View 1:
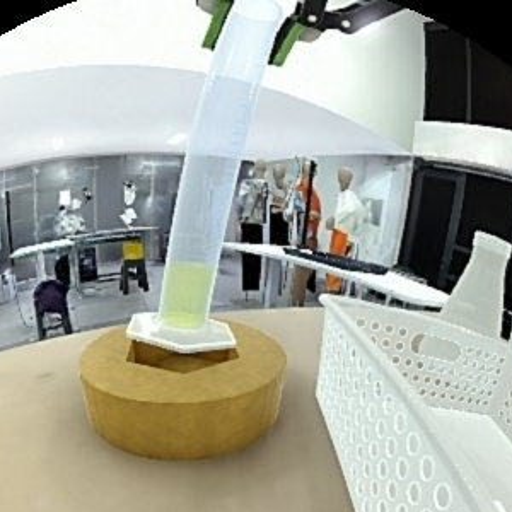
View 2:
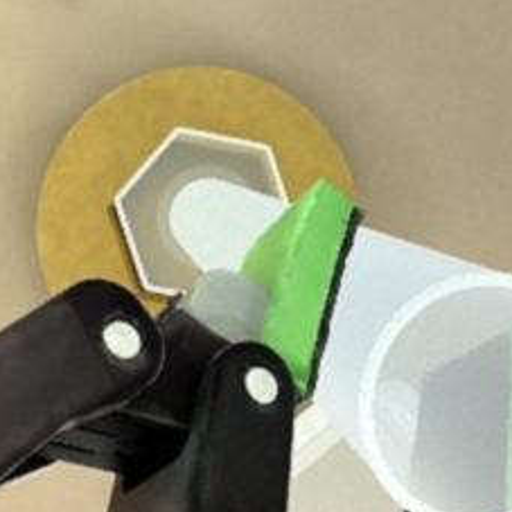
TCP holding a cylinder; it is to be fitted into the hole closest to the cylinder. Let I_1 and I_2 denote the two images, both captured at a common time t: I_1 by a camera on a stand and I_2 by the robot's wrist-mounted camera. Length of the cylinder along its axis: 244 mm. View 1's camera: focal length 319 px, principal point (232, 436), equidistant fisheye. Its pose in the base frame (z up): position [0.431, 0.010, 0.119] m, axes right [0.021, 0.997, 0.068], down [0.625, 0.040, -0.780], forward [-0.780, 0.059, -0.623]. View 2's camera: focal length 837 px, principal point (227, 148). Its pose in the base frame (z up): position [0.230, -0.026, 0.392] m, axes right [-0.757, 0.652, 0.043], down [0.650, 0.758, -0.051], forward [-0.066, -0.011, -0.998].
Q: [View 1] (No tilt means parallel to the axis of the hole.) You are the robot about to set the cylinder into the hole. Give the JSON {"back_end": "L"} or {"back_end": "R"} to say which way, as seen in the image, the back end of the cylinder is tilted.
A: {"back_end": "R"}
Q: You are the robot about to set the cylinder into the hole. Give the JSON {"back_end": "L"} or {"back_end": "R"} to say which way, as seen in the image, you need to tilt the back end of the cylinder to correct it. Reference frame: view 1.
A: {"back_end": "L"}
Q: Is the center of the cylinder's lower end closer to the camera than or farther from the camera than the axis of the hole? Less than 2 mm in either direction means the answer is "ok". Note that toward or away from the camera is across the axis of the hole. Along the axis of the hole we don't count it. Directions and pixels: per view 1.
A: farther
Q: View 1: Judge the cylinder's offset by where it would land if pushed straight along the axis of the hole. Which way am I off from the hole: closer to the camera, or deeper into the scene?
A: Deeper into the scene.
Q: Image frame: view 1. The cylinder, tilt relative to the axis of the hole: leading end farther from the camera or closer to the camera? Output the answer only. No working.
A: closer
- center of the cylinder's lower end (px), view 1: (180, 331)
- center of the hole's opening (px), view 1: (182, 346)
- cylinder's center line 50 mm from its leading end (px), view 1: (192, 256)
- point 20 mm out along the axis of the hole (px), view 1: (182, 317)
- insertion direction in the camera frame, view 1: [-0.07, 0.78, 0.62]
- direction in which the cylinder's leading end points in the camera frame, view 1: [-0.20, 0.80, 0.57]
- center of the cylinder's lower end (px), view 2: (206, 216)
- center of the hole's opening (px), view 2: (199, 226)
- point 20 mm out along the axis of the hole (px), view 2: (199, 228)
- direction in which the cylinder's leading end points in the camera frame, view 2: [-0.17, -0.02, 0.99]
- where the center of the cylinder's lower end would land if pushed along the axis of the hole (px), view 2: (206, 215)
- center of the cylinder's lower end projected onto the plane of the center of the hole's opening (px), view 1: (180, 343)
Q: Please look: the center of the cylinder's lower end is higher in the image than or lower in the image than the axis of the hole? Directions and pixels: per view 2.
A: higher
